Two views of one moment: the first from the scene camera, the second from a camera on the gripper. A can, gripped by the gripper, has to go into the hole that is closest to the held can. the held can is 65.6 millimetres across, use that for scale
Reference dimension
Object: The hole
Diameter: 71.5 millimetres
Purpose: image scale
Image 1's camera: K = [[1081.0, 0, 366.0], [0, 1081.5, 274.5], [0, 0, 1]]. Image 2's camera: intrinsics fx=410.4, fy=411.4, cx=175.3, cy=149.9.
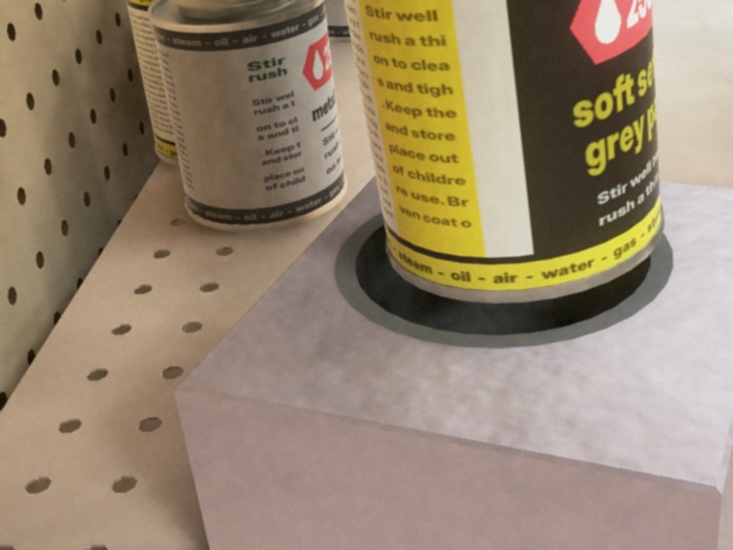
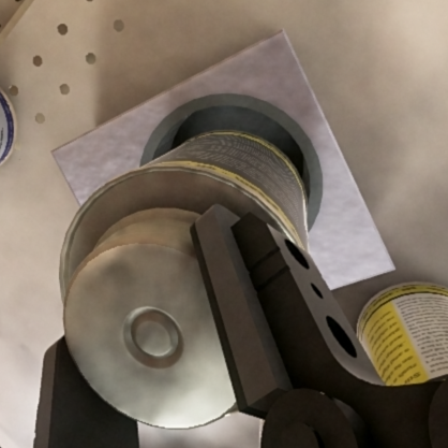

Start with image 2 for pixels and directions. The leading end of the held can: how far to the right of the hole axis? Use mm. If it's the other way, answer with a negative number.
3
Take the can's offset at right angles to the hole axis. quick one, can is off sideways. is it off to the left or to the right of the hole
to the right
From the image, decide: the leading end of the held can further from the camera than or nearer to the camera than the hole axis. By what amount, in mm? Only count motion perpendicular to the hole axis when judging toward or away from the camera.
6 mm further
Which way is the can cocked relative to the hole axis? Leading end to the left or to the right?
Right
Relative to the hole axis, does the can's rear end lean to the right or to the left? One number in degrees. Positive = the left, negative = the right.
4
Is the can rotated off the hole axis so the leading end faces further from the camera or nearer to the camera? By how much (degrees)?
2° further
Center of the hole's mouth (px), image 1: (500, 254)
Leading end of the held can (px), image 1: (522, 230)
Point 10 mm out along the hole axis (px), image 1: (498, 218)
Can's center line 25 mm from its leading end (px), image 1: (511, 133)
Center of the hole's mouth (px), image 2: (226, 185)
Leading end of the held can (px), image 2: (227, 205)
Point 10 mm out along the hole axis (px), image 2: (223, 192)
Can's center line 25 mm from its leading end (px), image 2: (216, 224)
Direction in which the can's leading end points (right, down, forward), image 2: [0.28, -0.15, 0.95]
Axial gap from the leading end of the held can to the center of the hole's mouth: 8 mm
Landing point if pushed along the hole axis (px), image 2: (229, 199)
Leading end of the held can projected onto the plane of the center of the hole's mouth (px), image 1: (523, 260)
